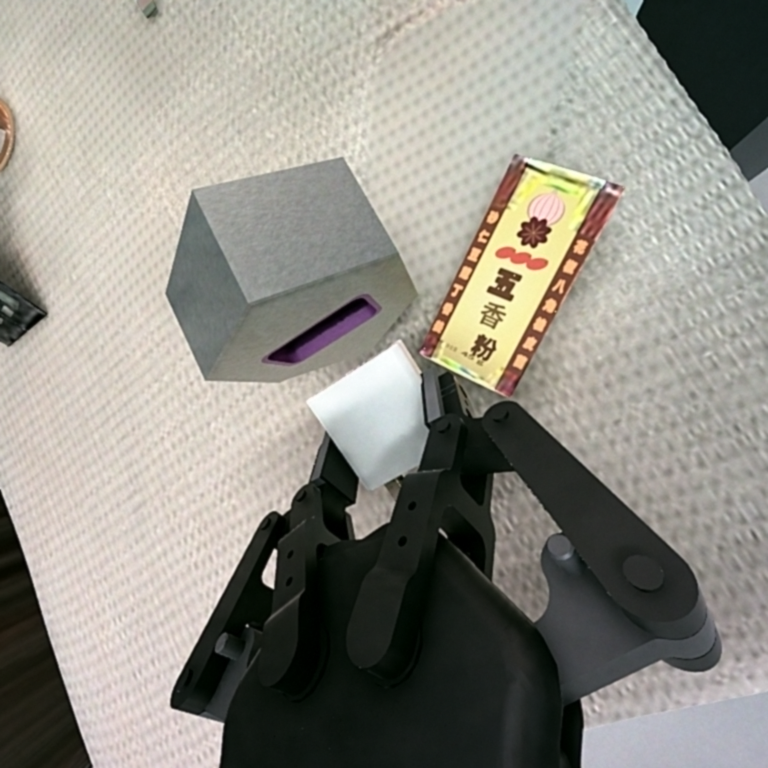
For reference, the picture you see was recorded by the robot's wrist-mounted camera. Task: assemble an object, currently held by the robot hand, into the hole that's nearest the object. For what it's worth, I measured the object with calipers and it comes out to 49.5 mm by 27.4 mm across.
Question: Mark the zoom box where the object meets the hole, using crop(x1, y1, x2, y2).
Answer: crop(200, 200, 530, 530)
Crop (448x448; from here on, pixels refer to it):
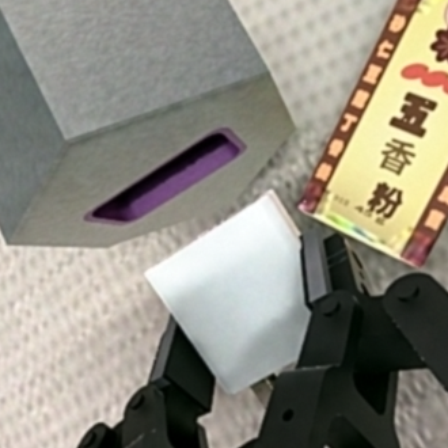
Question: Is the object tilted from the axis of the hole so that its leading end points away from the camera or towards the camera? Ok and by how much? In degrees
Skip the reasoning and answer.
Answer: 14.0° towards
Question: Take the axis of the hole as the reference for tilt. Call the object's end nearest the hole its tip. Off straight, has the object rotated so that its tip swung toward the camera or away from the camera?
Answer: Toward the camera
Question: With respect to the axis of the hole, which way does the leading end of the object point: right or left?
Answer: left
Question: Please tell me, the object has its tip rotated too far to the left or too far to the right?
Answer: Too far to the left.
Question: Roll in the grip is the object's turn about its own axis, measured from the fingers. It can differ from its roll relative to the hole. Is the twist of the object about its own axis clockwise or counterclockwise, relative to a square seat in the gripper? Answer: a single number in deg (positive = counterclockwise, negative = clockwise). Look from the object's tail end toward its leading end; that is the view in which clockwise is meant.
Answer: -9.9
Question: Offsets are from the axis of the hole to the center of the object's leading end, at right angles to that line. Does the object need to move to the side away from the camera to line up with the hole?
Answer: No
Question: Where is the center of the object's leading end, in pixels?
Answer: (210, 229)
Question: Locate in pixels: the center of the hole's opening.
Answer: (168, 182)
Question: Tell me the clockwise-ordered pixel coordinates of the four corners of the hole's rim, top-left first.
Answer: (84, 216), (218, 129), (243, 152), (131, 222)
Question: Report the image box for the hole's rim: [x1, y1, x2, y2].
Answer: [84, 129, 243, 222]
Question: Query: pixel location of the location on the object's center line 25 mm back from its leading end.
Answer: (249, 289)
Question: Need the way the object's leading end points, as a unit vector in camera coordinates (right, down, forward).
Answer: [-0.54, -0.83, -0.12]
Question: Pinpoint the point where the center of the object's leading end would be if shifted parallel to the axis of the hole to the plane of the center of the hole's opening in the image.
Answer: (183, 178)
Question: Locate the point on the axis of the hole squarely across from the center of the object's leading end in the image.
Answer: (196, 234)
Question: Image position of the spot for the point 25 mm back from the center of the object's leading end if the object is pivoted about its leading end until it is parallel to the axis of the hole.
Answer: (244, 294)
